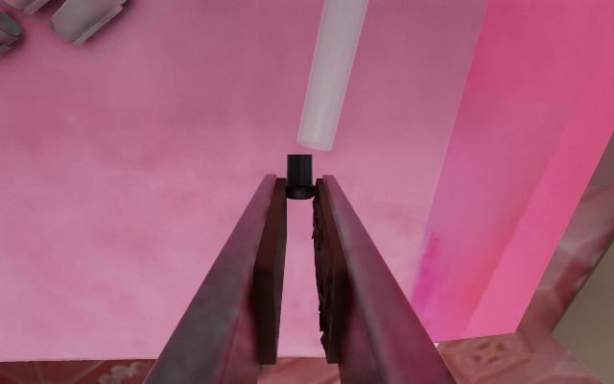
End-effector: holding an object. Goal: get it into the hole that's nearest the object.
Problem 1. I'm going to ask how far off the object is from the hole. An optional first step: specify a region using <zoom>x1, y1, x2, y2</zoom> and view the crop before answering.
<zoom>250, 120, 350, 220</zoom>
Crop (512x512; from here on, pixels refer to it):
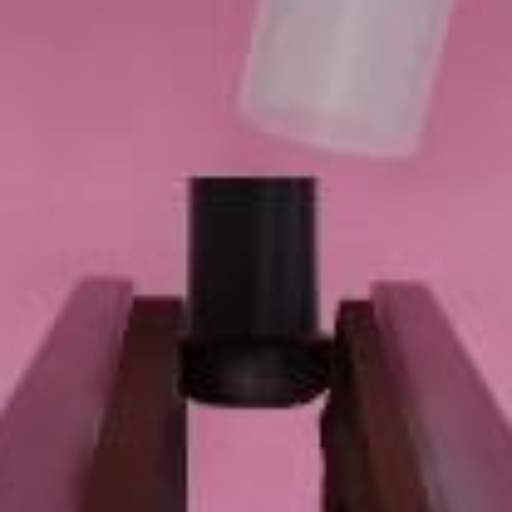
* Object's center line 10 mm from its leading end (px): (253, 362)
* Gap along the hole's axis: 3 mm
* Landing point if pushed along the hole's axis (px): (264, 116)

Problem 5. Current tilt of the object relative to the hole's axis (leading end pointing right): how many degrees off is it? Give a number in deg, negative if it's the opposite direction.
-12

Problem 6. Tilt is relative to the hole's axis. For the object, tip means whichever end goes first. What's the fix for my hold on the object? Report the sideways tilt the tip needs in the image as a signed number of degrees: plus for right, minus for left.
12°
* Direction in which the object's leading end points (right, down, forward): [0.00, -0.99, -0.15]
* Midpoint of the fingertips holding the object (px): (250, 454)
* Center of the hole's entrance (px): (326, 128)

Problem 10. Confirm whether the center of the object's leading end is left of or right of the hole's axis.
Left

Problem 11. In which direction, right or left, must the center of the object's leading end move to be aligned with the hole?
Right
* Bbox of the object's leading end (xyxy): [186, 176, 319, 176]

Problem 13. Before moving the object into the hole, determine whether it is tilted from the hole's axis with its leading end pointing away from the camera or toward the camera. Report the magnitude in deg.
Away, 14 degrees
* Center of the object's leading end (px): (252, 176)
